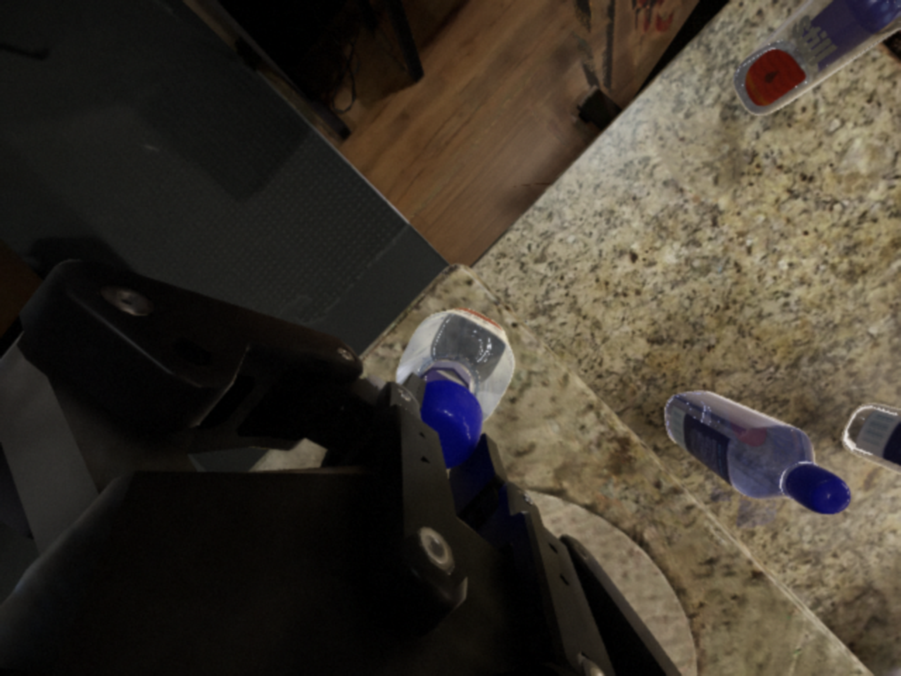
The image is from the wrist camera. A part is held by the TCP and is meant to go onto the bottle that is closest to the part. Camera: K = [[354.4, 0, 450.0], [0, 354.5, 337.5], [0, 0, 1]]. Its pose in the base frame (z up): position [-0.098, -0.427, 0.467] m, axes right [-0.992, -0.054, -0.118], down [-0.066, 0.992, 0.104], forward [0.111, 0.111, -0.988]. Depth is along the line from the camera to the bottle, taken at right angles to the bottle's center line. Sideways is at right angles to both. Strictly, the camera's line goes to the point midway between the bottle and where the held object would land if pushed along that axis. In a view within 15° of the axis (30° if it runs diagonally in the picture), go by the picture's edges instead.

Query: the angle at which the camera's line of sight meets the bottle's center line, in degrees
17°
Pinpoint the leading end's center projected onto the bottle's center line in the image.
(437, 402)
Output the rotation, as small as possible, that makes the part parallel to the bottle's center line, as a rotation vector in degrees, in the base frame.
[15, -5, 0]
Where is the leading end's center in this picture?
(446, 411)
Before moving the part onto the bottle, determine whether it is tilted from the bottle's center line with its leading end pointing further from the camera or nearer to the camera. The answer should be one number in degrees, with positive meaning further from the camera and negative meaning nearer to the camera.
-16
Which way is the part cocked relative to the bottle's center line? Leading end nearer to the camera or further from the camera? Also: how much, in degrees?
nearer, 16°
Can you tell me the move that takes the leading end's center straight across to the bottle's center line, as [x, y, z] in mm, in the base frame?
[4.1, -3.6, 0.0]
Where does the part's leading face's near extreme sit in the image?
(460, 382)
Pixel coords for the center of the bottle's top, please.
(441, 394)
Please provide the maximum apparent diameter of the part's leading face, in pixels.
74 px
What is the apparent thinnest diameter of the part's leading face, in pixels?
62 px
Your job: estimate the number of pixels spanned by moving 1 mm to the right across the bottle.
2.2
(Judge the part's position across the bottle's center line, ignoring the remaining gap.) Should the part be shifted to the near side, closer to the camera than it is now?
Yes
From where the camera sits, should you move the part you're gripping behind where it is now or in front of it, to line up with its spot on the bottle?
In front
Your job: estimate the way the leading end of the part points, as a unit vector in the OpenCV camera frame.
[0.21, -0.35, 0.91]
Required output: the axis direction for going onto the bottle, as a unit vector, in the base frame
[0.00, 0.00, -1.00]
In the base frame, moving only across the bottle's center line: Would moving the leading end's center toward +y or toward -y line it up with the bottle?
-y
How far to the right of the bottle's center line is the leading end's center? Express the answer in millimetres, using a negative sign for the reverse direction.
+5.1
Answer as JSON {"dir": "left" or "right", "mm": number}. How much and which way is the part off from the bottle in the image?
{"dir": "right", "mm": 5.1}
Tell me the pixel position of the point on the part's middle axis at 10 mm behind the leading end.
(440, 425)
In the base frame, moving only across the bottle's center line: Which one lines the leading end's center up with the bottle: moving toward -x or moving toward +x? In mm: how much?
+x, 4.1 mm
